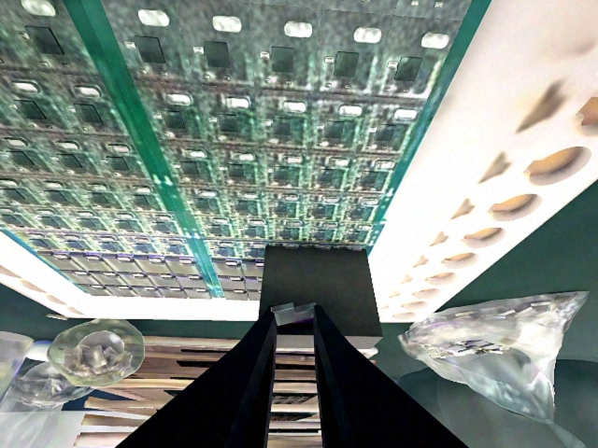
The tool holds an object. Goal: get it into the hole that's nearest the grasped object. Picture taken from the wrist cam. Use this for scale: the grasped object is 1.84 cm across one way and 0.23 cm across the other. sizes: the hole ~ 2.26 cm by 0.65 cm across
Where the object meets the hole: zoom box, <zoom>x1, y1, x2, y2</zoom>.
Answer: <zoom>230, 260, 340, 370</zoom>
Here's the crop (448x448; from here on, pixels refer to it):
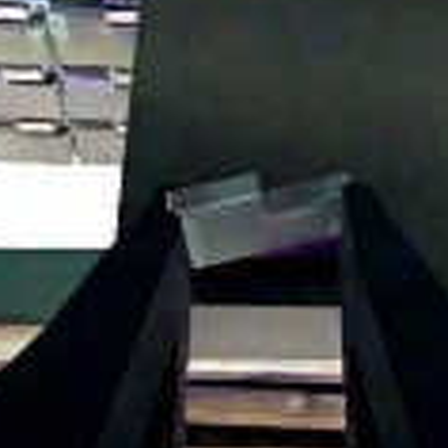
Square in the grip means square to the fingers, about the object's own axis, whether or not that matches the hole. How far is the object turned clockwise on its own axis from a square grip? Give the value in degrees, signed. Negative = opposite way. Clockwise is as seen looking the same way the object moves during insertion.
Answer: -12
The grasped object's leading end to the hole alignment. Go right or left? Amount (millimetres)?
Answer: Right, 1.7 mm
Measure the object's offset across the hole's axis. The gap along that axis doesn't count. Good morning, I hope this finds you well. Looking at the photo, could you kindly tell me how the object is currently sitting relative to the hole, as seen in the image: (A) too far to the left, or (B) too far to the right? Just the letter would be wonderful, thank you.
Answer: A
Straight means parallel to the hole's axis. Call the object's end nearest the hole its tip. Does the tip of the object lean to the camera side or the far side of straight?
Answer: It leans to the far side, by 4°.
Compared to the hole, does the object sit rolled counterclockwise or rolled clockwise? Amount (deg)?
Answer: Counterclockwise, 13°
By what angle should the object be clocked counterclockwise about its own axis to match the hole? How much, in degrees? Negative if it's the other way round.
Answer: -13
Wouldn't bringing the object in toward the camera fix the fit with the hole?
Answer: No
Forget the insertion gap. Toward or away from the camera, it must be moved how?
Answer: Away from the camera
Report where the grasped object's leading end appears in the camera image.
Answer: (265, 241)
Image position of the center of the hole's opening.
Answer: (278, 253)
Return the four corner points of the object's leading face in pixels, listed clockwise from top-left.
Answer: (183, 249), (342, 213), (347, 233), (186, 271)
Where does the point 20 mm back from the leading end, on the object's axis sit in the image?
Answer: (262, 184)
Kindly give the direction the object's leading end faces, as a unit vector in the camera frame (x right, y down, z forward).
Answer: [0.00, 0.58, 0.81]
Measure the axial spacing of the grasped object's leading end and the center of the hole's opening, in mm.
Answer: 11.4 mm
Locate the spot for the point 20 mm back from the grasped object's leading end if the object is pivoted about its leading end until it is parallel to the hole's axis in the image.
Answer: (274, 171)
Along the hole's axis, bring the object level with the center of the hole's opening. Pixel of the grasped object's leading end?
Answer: (261, 273)
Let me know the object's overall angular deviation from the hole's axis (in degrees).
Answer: 5°
